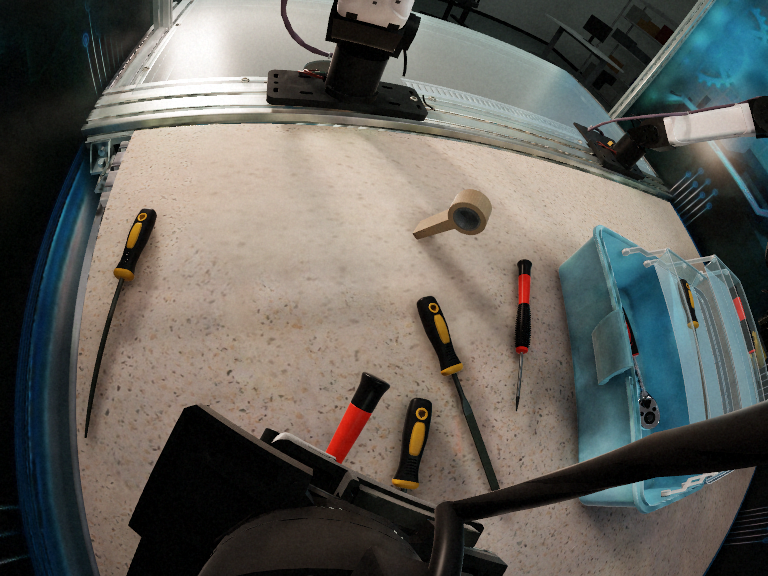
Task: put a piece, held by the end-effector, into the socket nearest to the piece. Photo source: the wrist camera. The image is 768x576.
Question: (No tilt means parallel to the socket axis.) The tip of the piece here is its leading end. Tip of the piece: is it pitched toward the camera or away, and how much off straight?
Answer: Toward, 23°

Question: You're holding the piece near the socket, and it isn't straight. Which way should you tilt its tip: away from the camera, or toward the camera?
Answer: away

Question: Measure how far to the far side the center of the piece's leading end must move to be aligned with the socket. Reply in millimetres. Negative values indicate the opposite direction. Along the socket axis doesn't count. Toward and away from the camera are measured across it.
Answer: 11

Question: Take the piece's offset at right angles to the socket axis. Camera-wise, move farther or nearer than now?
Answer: Farther
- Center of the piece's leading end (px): (377, 377)
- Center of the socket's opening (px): (466, 219)
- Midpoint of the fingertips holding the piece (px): (313, 492)
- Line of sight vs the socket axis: 40°
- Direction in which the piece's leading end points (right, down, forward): [0.46, -0.87, 0.19]
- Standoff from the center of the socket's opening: 147 mm
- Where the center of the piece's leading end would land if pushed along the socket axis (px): (467, 206)
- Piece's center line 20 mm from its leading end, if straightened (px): (358, 411)
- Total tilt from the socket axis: 23°
